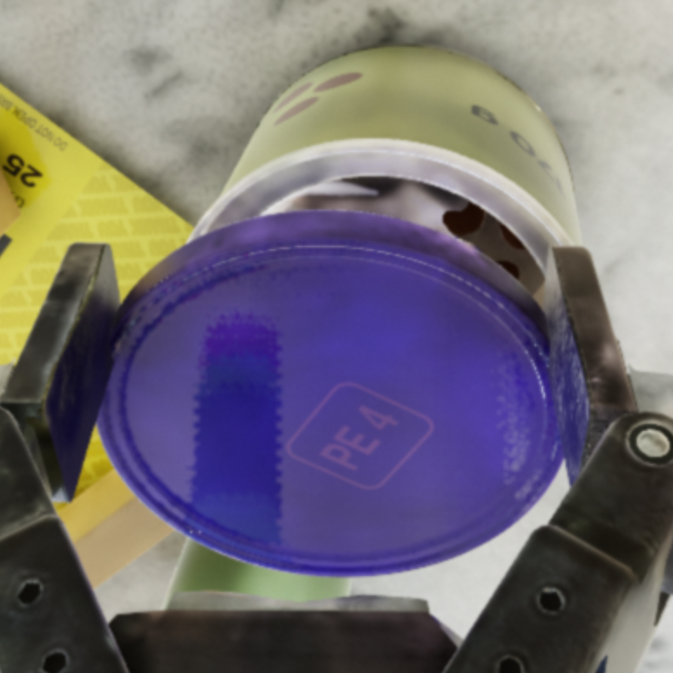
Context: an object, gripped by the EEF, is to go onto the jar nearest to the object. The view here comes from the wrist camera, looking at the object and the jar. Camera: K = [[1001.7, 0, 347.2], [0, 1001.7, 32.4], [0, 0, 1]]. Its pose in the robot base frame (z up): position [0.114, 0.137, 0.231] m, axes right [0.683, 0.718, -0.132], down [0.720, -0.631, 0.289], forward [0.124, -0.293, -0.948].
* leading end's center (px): [332, 394]
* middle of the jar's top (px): [378, 349]
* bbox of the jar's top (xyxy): [168, 145, 605, 530]
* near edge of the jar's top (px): [421, 149]
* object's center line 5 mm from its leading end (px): [331, 416]
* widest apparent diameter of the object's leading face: 466 px
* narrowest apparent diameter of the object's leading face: 335 px
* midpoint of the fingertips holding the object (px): [332, 248]
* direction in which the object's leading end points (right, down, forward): [0.04, -0.46, 0.89]
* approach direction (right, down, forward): [0.13, -0.29, 0.95]
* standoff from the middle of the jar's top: 9.2 mm
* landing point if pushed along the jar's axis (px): [339, 365]
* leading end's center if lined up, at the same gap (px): [373, 378]
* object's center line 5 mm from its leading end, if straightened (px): [328, 412]
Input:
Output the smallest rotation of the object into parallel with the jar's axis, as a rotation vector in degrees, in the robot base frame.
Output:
[-3, -11, 0]
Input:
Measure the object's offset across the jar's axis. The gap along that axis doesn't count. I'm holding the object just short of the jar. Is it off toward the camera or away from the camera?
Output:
It's off away from the camera.
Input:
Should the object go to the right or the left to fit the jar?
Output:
It should go to the right.
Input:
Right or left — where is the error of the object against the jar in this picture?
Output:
Left
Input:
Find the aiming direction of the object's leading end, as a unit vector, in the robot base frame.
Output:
[-0.20, 0.06, -0.98]
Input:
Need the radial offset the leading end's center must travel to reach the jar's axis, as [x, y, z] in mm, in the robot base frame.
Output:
[2.2, 8.4, 0.0]
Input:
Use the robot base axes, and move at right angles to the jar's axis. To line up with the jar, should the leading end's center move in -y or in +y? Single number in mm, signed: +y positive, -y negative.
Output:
8.4
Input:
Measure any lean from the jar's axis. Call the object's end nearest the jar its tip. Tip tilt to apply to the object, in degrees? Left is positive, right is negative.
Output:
-7.0°
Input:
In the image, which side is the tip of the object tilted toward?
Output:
Left
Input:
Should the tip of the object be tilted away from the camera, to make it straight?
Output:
Yes
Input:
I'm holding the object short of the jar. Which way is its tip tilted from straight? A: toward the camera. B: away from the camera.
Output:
A
